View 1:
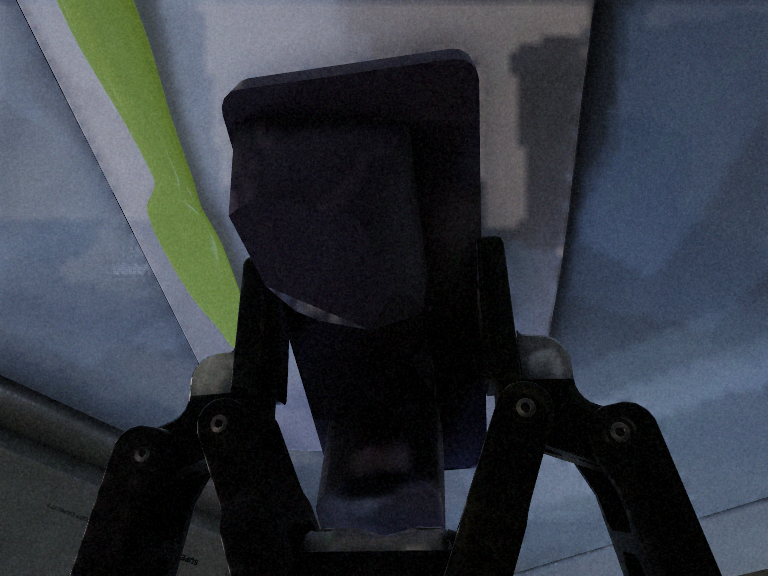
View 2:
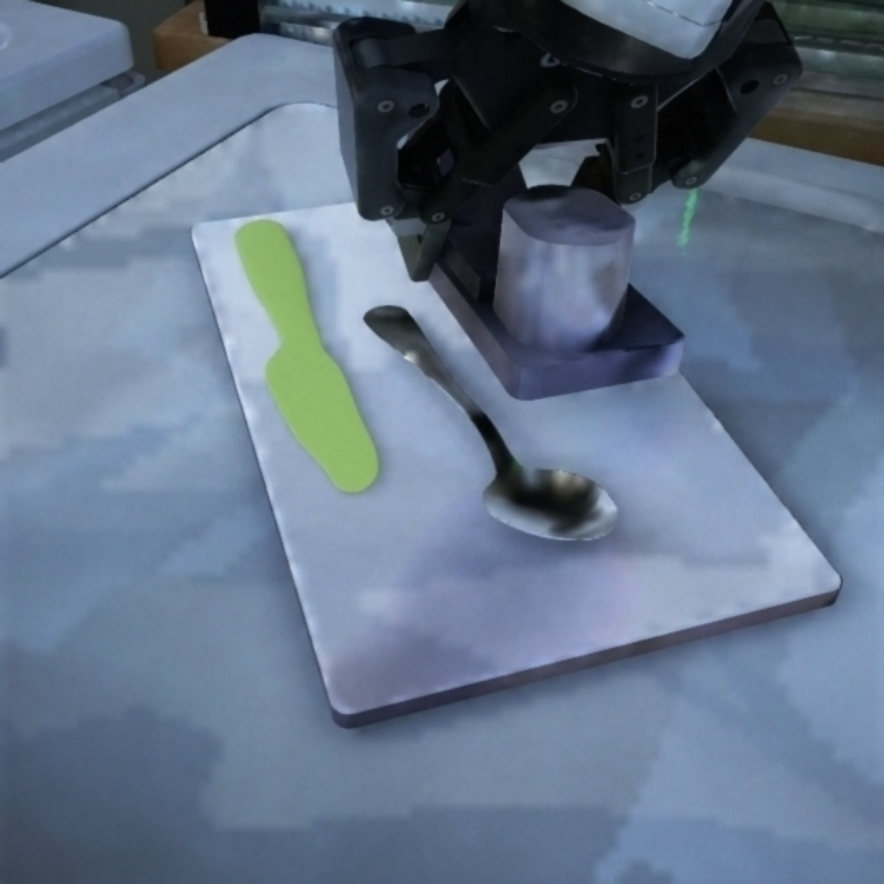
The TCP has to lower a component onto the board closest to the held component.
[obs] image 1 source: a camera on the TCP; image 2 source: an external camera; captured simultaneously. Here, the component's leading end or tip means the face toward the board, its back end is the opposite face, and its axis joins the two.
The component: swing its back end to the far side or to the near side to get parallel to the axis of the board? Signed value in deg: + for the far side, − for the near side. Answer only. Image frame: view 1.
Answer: 5

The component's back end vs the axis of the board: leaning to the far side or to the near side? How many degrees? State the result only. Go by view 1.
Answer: Near side, 5 deg

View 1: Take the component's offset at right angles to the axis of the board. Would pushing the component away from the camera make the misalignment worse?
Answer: No

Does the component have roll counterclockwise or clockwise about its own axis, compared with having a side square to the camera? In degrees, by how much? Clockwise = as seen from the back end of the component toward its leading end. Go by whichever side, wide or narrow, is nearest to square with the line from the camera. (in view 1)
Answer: Counterclockwise, 10 deg

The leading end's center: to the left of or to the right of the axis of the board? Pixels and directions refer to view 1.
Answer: Right

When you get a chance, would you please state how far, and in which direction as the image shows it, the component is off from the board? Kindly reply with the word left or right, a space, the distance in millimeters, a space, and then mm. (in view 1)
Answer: right 19 mm

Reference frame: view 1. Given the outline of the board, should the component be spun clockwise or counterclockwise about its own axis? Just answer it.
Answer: Clockwise

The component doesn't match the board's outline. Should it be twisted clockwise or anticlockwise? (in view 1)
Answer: clockwise

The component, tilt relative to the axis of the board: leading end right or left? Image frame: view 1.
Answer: Left

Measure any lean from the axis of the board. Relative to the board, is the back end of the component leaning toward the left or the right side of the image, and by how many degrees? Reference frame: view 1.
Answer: Toward the right side, 3 degrees

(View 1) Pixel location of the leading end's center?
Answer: (384, 307)

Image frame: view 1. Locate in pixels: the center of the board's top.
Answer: (339, 244)

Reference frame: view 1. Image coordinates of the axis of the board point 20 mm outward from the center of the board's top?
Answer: (329, 280)

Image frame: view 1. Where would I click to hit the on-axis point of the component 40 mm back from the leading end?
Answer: (378, 408)

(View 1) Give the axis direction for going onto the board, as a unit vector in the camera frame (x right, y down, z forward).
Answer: [0.10, -0.65, 0.75]

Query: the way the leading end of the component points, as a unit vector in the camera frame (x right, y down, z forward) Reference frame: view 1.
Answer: [0.04, -0.60, 0.80]

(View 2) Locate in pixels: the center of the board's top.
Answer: (456, 367)

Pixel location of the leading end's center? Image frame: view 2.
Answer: (513, 284)

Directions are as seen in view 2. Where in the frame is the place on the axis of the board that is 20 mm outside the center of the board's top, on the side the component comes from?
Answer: (458, 321)

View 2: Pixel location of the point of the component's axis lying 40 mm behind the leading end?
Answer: (525, 174)

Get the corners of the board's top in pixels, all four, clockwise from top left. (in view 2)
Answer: (187, 223), (523, 178), (859, 583), (335, 714)

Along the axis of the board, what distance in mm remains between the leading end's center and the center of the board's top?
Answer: 33 mm

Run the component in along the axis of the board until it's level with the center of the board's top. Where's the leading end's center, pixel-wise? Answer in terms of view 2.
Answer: (508, 360)

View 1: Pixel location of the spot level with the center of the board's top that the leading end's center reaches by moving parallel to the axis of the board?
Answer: (393, 245)

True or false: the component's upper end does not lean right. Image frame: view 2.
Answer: false
